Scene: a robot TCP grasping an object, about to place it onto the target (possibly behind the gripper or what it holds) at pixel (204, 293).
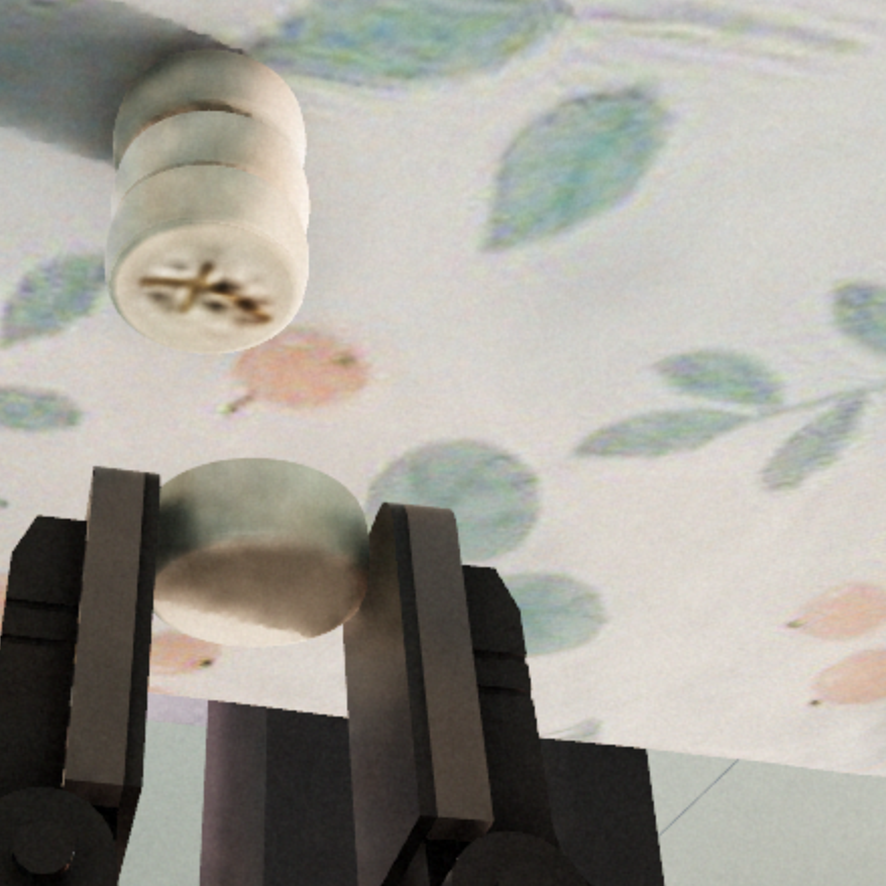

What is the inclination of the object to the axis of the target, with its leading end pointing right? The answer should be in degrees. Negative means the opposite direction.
-1
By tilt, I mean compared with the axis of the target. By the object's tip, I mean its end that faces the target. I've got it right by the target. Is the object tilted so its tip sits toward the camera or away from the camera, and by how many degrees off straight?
Tip toward the camera, 2°
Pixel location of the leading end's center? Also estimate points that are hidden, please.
x=253, y=516
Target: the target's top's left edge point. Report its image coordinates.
x=105, y=288
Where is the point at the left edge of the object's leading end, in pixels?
x=143, y=512
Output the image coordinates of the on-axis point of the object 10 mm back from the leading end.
x=252, y=596
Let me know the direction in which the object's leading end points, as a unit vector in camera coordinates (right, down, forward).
[0.03, -0.83, 0.55]
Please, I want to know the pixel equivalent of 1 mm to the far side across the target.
5.7
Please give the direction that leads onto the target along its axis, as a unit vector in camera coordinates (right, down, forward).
[0.04, -0.82, 0.58]
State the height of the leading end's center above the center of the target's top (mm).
32.3 mm
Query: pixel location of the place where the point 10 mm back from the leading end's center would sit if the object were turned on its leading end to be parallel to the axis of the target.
x=251, y=594
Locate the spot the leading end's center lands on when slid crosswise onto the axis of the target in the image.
x=191, y=512
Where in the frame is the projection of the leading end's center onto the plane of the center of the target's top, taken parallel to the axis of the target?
x=260, y=296
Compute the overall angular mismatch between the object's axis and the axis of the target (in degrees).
2°
